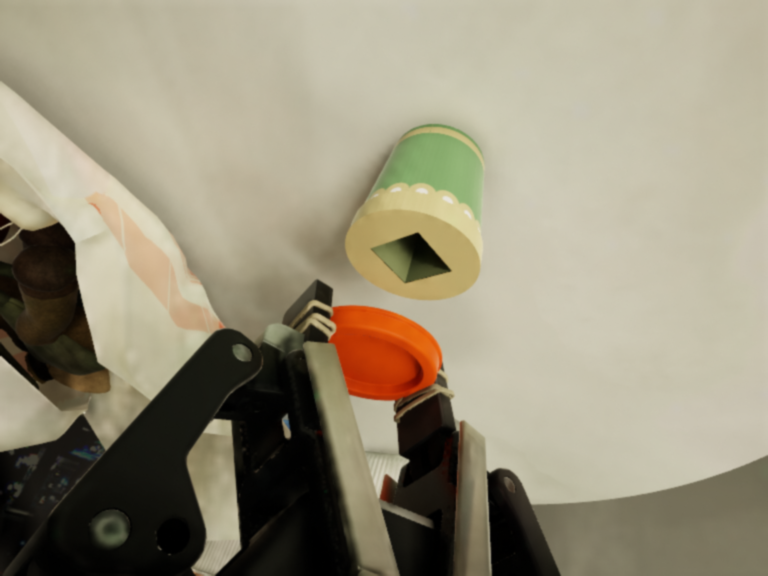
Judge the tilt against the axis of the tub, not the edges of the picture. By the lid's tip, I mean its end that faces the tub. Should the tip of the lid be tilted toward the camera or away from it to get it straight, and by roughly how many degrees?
Toward the camera, 5°

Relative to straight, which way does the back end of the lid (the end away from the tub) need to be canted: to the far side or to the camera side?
Far side

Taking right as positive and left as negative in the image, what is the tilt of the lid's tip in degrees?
-4°

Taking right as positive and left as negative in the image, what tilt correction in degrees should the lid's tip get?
4°

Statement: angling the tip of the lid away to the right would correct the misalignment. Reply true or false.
true

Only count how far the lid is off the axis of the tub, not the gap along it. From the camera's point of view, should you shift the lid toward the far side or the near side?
The near side

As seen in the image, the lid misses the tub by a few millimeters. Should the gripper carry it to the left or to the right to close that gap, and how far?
To the right, 4.7 mm
